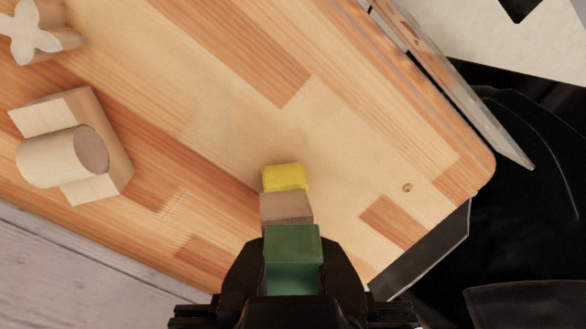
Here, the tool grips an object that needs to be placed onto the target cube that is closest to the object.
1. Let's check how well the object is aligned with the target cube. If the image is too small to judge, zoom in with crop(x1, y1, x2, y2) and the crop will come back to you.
crop(220, 170, 350, 300)
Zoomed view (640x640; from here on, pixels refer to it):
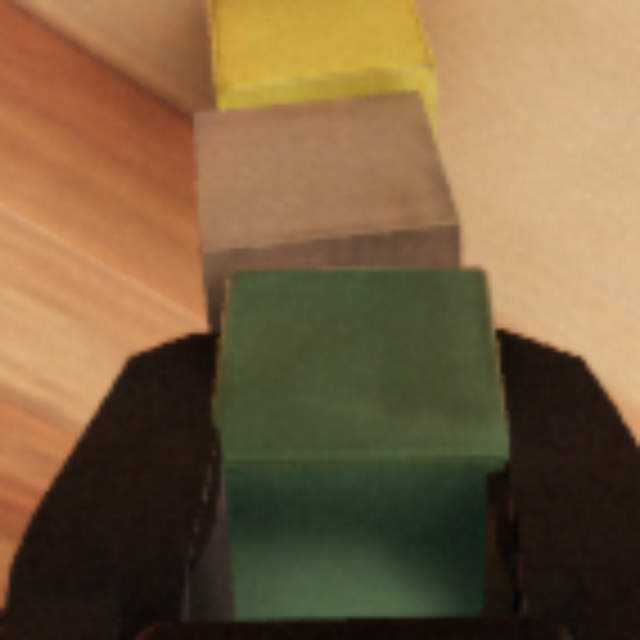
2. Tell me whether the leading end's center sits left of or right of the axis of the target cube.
Right
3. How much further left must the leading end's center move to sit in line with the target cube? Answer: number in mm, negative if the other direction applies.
1.9
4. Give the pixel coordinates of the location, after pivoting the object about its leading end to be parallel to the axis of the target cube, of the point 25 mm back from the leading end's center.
(390, 532)
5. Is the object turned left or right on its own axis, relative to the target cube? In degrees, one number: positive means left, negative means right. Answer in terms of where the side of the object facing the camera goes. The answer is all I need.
-1.8
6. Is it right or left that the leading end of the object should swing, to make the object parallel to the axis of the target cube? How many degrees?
Left, 7.2°
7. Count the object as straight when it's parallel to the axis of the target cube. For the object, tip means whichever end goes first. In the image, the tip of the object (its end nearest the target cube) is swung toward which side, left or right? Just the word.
right
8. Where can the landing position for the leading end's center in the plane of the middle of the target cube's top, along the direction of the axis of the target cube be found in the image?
(354, 339)
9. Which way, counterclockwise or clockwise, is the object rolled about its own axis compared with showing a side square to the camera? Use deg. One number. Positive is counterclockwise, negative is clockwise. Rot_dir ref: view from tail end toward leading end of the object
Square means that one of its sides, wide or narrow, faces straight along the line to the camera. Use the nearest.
0.2
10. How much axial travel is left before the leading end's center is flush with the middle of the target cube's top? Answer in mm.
4.0 mm
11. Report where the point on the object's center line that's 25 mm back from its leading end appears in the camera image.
(359, 539)
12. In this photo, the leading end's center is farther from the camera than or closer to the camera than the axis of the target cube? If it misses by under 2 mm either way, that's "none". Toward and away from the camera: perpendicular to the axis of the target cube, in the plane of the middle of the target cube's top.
none
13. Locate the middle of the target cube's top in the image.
(338, 338)
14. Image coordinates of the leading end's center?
(359, 362)
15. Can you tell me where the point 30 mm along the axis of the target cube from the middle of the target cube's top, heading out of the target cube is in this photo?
(372, 539)
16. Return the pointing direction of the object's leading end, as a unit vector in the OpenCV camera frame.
[0.00, -0.47, 0.88]
